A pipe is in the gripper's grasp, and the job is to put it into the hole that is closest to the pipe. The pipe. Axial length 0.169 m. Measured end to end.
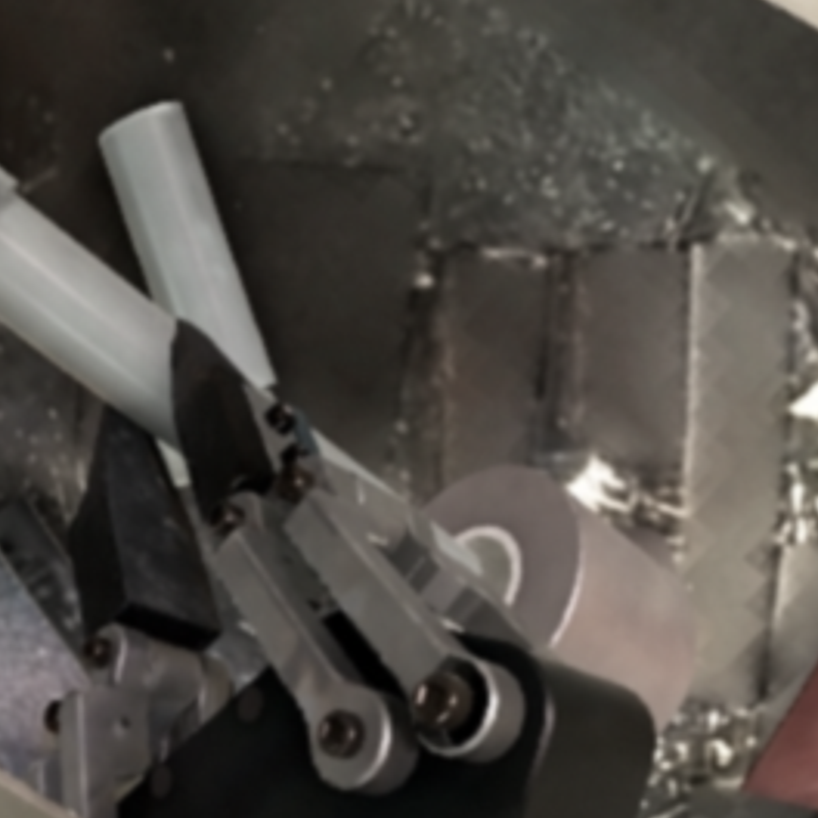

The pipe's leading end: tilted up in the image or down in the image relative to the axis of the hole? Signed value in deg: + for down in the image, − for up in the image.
4
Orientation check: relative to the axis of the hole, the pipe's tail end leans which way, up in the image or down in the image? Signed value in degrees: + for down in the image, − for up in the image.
-4
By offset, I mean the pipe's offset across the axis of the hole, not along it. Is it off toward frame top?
No
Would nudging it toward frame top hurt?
No
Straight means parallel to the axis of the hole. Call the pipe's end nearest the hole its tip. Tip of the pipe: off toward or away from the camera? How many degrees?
Toward, 9°
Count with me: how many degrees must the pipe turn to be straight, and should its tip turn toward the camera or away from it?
9 degrees, away from the camera.
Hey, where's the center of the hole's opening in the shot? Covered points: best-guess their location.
(465, 586)
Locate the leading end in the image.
(447, 590)
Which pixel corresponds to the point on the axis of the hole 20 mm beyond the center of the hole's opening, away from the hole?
(408, 551)
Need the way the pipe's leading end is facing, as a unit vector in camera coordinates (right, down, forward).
[0.70, 0.56, 0.45]
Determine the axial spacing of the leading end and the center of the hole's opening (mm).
3.9
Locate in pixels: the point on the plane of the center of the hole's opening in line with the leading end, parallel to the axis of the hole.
(458, 597)
